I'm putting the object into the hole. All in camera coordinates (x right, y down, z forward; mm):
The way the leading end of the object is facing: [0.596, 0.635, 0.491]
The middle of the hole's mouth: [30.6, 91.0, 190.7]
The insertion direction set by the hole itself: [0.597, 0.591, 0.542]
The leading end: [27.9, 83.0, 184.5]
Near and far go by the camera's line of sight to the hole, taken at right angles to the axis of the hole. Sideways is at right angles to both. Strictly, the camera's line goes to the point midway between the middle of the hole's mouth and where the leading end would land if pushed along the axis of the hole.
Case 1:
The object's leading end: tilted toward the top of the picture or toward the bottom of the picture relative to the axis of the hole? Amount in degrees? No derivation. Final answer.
3° down
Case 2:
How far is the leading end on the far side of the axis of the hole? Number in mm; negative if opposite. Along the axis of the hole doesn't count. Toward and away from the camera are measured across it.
-2.4
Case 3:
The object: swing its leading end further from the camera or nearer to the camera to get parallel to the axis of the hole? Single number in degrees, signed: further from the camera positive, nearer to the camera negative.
+3
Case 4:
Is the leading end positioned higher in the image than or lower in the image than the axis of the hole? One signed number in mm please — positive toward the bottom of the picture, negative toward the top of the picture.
-3.2
